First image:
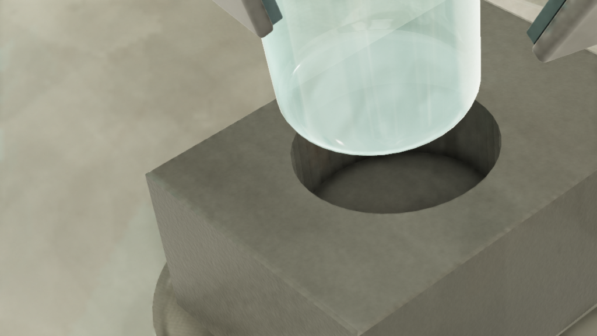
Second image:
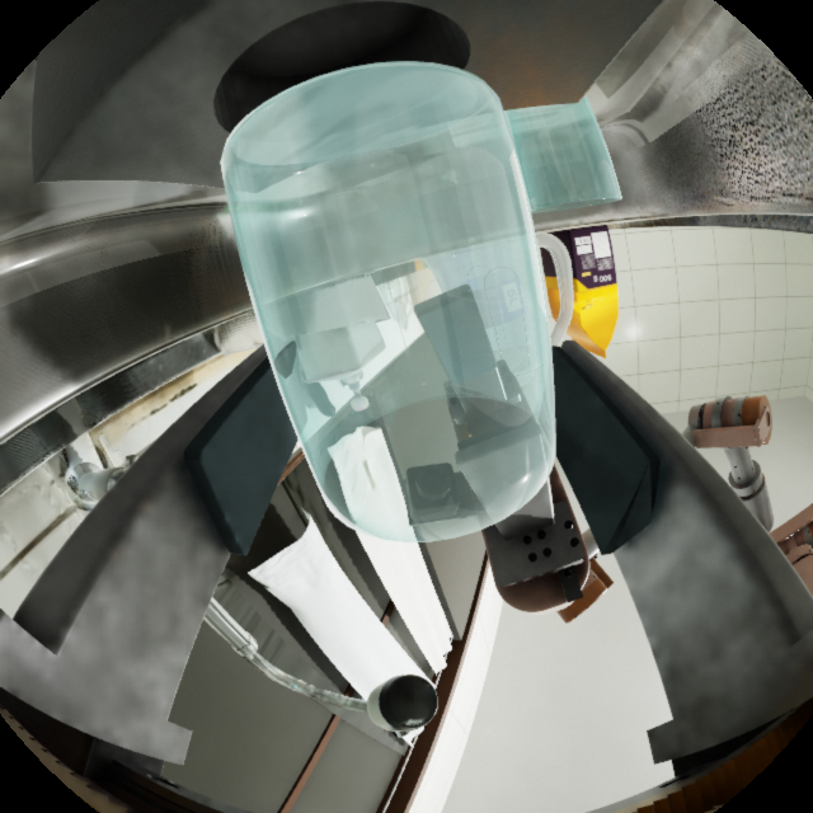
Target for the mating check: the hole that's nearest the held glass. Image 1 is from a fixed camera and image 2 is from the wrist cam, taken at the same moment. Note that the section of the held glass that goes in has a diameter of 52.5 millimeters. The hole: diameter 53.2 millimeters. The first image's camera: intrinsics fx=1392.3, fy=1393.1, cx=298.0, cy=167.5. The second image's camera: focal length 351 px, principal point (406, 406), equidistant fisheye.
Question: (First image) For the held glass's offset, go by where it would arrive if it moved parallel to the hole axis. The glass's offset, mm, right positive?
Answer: -2.7 mm

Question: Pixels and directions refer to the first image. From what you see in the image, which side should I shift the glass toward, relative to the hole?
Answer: The right

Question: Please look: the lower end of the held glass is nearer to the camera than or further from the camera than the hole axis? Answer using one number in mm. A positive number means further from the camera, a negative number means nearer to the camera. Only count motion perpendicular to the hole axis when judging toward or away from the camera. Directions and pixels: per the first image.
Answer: 5.5

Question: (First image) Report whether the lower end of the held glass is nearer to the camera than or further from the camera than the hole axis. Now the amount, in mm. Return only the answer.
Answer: further, 5.5 mm

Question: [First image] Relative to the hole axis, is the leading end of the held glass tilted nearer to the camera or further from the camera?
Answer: further

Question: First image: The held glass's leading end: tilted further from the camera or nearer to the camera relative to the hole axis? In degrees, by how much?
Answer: further, 4.9 degrees
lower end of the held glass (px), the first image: (378, 90)
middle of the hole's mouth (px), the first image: (395, 144)
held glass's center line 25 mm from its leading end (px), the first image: (368, 10)
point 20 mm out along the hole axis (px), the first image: (388, 80)
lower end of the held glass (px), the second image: (358, 123)
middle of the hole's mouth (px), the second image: (344, 84)
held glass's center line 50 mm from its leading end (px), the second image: (416, 367)
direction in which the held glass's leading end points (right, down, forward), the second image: [-0.22, -0.87, -0.44]
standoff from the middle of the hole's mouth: 13.4 mm
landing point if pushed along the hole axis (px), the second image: (340, 70)
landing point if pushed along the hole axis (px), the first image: (383, 132)
